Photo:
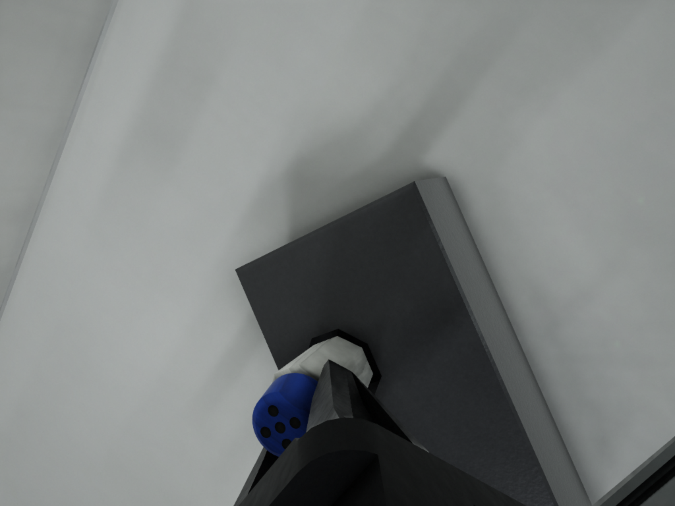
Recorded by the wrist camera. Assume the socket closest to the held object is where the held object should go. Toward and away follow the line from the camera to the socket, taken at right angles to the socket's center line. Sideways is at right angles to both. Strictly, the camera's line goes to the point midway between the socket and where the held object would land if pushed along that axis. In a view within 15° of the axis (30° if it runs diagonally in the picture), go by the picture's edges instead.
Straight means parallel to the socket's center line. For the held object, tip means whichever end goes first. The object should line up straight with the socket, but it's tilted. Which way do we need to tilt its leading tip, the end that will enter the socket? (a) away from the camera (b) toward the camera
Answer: b
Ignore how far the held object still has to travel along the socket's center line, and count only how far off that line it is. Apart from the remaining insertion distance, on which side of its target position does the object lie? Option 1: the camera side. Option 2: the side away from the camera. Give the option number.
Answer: 1
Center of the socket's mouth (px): (340,370)
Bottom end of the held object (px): (340,369)
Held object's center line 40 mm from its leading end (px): (290,417)
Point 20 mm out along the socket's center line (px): (312,394)
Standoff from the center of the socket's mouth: 4.0 mm
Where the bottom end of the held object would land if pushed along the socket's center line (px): (345,365)
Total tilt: 8°
